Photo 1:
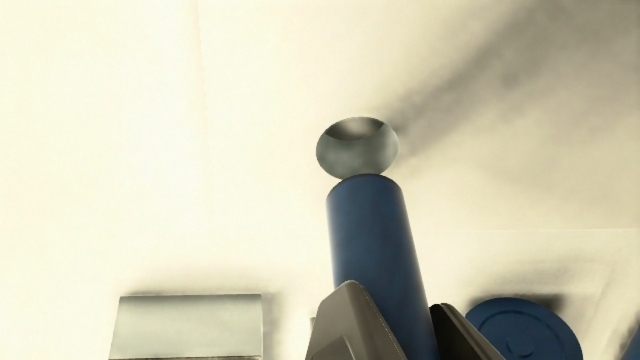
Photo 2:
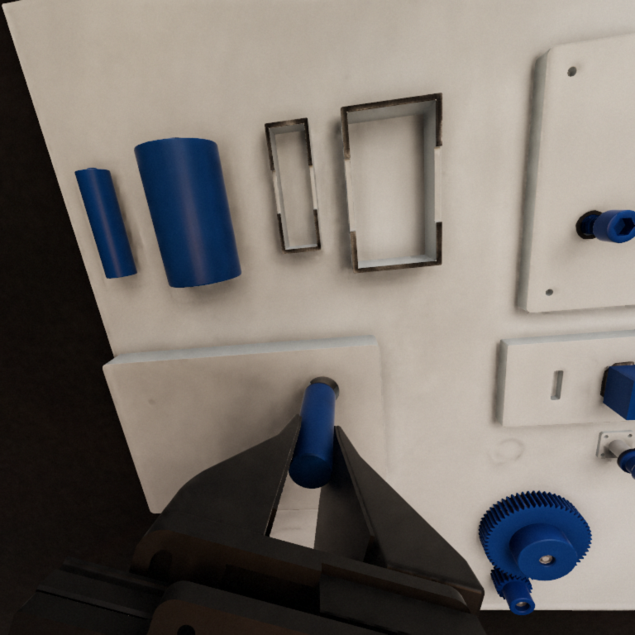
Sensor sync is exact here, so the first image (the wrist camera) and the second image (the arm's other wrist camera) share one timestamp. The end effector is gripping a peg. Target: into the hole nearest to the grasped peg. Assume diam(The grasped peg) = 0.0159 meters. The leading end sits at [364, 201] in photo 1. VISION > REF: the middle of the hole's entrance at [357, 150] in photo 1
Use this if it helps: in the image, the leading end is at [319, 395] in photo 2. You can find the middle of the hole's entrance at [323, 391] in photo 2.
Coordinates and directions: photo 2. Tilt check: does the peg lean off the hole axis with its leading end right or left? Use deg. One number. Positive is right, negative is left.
0.2

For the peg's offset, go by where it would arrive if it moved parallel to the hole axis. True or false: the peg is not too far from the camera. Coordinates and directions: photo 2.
True

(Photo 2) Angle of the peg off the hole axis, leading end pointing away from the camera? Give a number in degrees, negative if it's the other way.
-0.6
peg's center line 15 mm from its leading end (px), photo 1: [373, 256]
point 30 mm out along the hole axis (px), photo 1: [373, 256]
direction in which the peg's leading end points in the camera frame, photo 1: [-0.06, -0.66, 0.75]
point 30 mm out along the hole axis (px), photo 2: [319, 426]
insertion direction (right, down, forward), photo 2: [0.07, -0.31, 0.95]
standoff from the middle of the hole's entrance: 11 mm
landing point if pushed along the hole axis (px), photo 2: [321, 384]
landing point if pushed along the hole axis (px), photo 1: [358, 165]

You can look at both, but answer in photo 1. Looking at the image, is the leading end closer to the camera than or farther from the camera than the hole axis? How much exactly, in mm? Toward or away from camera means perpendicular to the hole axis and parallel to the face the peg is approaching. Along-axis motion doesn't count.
4 mm farther

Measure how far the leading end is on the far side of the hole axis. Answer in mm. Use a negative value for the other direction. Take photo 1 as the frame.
4
